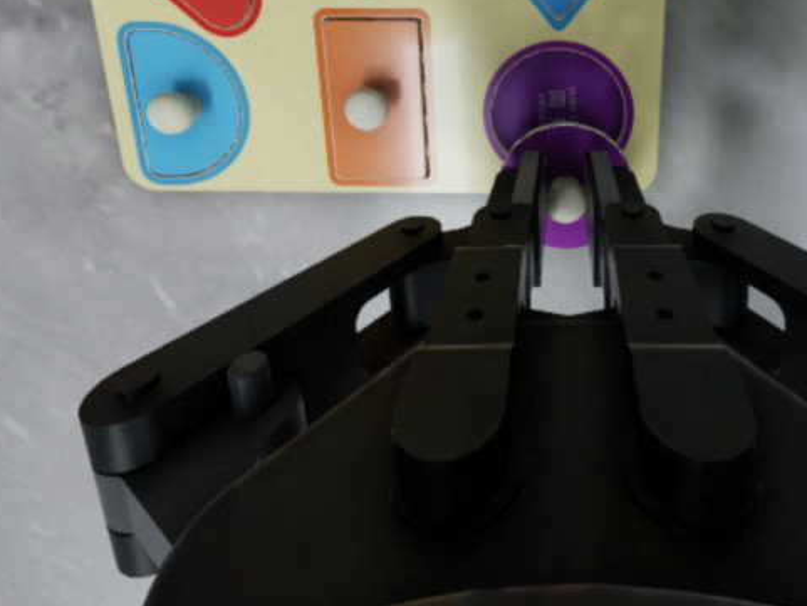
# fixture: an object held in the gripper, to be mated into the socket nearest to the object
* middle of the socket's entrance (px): (558, 115)
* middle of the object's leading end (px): (565, 184)
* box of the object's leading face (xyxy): [499, 122, 631, 242]
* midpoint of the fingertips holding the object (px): (565, 190)
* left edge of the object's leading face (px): (499, 184)
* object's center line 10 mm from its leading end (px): (565, 199)
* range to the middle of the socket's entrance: 16.7 cm
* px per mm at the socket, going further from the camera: 3.0
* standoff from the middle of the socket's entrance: 6.8 mm
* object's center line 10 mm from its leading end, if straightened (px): (565, 198)
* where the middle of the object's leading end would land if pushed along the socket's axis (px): (565, 175)
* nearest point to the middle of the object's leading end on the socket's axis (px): (558, 121)
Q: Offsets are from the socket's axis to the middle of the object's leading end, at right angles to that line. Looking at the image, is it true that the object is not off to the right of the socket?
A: No
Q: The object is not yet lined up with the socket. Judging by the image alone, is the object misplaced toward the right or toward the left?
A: Toward the right
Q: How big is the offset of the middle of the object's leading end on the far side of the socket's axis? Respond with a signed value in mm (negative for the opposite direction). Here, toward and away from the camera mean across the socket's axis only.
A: 21.0
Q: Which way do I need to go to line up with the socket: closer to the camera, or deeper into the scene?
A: Closer to the camera.
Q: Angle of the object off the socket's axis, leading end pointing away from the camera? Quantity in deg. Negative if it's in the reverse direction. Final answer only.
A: -1
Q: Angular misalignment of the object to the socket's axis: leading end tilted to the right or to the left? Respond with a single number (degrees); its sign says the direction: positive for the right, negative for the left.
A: 1
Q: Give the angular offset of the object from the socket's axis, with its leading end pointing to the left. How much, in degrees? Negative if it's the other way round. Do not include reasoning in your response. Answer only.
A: -1
